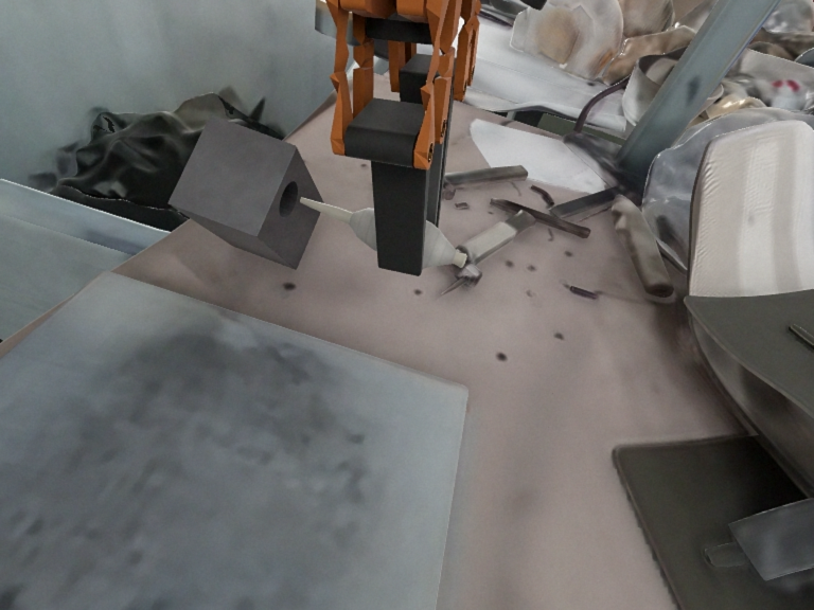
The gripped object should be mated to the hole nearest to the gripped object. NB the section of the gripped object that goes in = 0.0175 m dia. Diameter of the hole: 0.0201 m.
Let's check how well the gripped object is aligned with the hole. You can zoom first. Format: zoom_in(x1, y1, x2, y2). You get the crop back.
zoom_in(240, 140, 380, 280)
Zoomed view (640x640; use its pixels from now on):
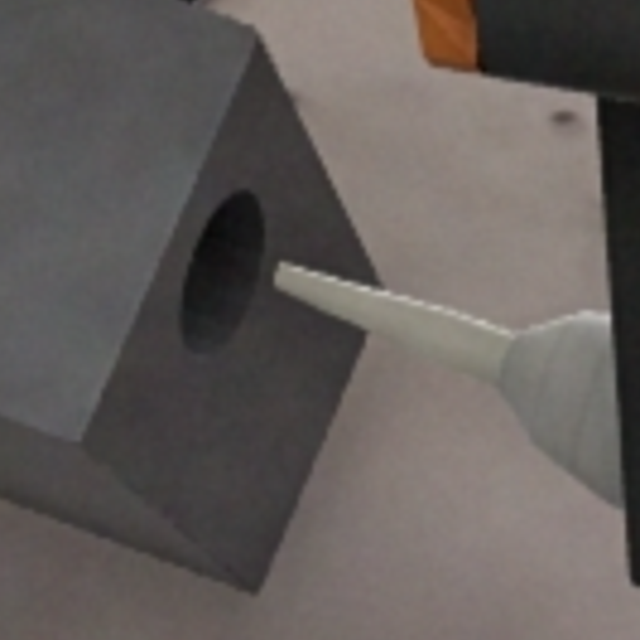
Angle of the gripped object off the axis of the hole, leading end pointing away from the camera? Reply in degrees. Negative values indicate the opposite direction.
0
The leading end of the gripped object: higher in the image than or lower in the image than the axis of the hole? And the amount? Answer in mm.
Higher, 2.4 mm
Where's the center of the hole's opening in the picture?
(223, 277)
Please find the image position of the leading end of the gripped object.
(279, 275)
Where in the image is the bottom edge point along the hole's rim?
(197, 361)
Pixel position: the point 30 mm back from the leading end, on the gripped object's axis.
(525, 368)
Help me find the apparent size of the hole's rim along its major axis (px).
178 px
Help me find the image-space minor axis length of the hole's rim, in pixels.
70 px
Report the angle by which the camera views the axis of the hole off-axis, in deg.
68 deg
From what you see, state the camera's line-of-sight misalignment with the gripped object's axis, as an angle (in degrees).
70 deg
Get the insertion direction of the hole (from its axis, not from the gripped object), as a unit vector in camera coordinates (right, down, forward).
[-0.94, -0.35, 0.03]
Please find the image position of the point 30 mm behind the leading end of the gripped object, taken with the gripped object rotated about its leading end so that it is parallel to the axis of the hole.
(526, 367)
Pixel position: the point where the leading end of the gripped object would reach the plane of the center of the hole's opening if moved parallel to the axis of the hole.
(223, 254)
